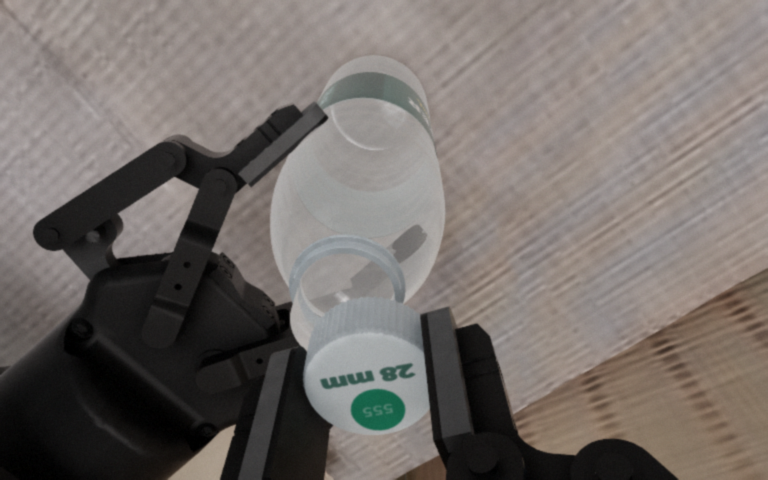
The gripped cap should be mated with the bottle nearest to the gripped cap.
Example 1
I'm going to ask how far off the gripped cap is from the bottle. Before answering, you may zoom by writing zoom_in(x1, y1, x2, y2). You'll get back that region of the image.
zoom_in(220, 150, 550, 480)
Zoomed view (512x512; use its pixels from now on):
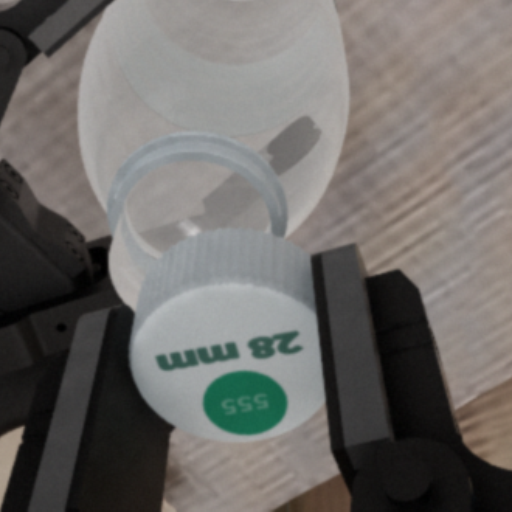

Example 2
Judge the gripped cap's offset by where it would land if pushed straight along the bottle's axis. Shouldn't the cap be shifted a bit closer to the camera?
Yes

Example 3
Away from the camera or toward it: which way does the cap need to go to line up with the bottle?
toward
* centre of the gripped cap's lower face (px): (236, 310)
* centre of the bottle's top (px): (189, 268)
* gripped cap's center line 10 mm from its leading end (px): (234, 352)
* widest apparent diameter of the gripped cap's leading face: 198 px
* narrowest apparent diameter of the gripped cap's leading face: 159 px
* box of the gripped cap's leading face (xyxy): [138, 226, 335, 385]
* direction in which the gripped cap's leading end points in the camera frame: [0.02, -0.44, 0.90]
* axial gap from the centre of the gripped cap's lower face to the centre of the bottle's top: 6 mm
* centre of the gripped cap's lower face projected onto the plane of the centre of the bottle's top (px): (238, 288)
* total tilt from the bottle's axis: 0.5 deg
